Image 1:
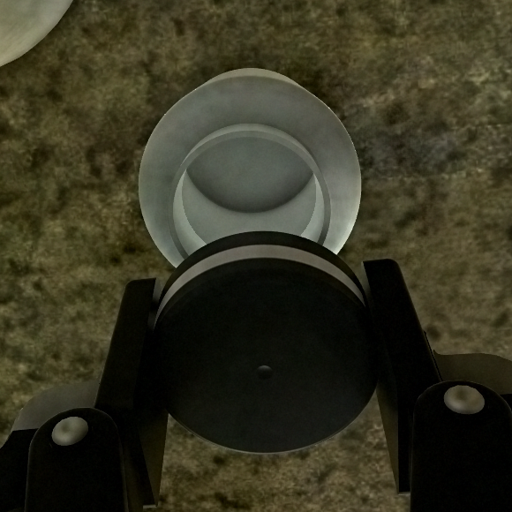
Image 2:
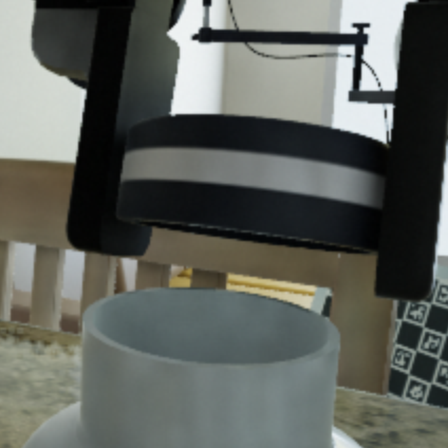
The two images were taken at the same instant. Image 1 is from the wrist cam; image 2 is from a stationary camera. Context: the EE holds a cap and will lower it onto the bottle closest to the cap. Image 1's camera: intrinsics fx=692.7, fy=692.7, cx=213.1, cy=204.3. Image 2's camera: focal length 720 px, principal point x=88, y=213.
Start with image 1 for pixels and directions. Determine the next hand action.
Swing the cap's rear end 14° toward the viewer, pivoting on its leading end. Move the cap 2 mm to the left and 20 mm toward the viewer. Then push it straight on.
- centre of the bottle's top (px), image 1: x=248, y=212
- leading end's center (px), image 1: x=262, y=322
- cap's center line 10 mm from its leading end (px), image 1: x=263, y=355
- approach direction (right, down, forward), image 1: [0.06, -0.22, 0.98]
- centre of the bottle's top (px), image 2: x=208, y=320
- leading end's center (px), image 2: x=247, y=237
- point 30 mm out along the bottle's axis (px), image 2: x=220, y=78
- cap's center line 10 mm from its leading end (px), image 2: x=256, y=171
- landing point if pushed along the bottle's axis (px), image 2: x=244, y=284
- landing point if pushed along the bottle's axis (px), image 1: x=261, y=308

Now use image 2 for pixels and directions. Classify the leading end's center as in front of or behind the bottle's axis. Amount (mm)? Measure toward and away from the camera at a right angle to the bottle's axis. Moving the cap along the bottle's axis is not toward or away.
19 mm behind

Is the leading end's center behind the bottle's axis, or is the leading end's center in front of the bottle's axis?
behind

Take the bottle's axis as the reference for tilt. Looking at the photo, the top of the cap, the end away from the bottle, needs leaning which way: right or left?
left

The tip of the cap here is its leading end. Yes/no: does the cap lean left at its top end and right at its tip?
no
